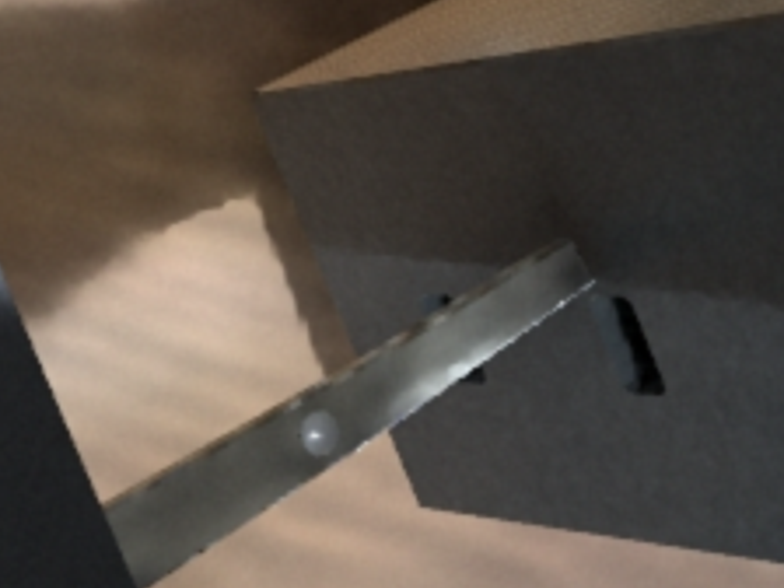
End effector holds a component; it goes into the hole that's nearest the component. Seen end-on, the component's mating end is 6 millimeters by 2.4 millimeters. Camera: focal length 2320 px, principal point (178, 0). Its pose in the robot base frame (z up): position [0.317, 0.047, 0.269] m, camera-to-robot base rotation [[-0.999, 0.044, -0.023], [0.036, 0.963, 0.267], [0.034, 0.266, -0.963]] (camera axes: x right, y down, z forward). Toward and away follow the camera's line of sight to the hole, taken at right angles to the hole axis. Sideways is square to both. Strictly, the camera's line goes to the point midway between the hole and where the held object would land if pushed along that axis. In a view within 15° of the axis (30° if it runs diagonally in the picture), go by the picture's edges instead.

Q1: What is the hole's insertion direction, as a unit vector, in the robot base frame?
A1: [-0.83, -0.21, -0.51]

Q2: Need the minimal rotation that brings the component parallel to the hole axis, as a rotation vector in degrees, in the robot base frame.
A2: [0, 1, -1]

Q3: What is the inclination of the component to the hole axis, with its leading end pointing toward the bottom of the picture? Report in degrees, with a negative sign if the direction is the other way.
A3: -1

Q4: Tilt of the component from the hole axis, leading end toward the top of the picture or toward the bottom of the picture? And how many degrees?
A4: Up, 1°
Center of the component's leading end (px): (579, 258)
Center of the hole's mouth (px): (626, 345)
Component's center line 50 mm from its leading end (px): (144, 529)
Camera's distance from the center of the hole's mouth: 22.0 cm
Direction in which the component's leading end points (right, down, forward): [0.79, -0.39, 0.47]
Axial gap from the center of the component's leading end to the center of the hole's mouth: 1.0 mm
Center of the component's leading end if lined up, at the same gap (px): (618, 350)
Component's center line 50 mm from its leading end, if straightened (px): (136, 519)
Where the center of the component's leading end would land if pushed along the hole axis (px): (587, 253)
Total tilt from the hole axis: 1°
